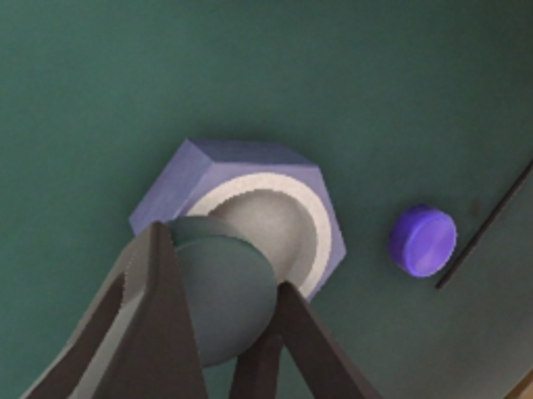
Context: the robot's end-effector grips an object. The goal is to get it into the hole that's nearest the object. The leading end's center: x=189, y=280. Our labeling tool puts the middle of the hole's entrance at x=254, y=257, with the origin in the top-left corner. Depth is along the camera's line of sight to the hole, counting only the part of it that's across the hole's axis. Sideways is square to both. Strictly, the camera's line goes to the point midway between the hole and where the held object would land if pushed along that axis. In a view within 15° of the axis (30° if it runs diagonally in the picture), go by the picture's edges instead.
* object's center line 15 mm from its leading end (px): x=205, y=308
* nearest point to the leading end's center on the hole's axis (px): x=255, y=258
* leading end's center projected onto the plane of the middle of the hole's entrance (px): x=188, y=279

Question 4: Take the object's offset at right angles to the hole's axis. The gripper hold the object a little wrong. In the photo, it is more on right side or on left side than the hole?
Left side

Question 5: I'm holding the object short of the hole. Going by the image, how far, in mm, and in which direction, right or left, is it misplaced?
18 mm, left
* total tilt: 1 deg
